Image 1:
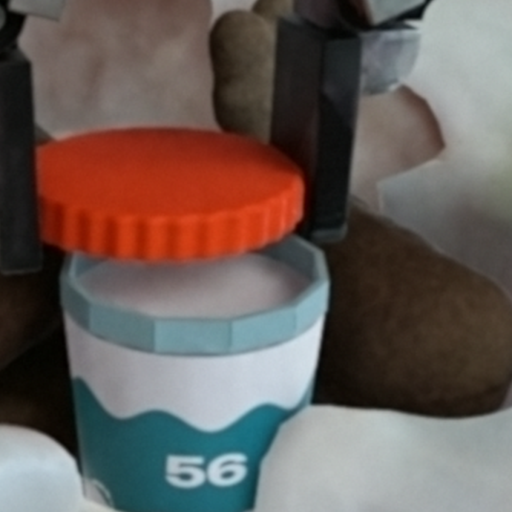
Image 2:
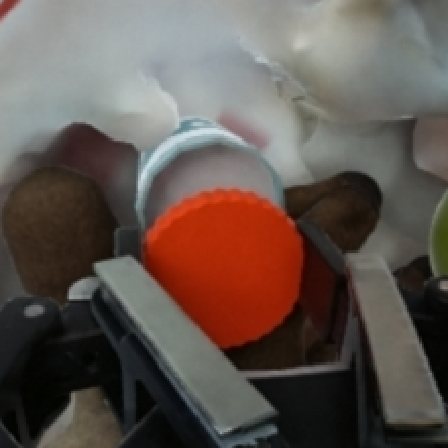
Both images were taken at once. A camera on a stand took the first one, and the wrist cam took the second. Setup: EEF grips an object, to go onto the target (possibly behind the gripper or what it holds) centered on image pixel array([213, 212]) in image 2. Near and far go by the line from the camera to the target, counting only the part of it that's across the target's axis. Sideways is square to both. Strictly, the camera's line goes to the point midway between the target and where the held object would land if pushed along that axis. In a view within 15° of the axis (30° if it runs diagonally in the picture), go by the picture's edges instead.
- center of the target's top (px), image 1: (193, 263)
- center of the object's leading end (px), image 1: (156, 208)
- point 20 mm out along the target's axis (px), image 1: (195, 151)
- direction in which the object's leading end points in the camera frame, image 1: [0.02, 0.90, 0.43]
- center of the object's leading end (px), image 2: (220, 267)
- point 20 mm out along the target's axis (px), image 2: (227, 239)
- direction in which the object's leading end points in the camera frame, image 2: [-0.02, -0.43, 0.90]
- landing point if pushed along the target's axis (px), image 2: (217, 261)
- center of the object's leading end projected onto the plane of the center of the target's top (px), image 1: (156, 229)
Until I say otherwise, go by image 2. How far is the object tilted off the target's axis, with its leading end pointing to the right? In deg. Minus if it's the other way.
1
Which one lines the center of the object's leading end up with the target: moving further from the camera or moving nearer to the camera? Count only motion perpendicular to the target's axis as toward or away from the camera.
nearer
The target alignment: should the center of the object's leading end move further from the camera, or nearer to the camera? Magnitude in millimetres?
nearer, 16 mm
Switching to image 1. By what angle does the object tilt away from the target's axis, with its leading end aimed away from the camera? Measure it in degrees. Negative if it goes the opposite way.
-1
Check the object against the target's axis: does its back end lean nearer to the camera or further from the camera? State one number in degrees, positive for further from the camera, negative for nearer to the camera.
1
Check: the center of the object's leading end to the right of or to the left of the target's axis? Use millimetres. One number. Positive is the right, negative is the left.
-7
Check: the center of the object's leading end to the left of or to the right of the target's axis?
left
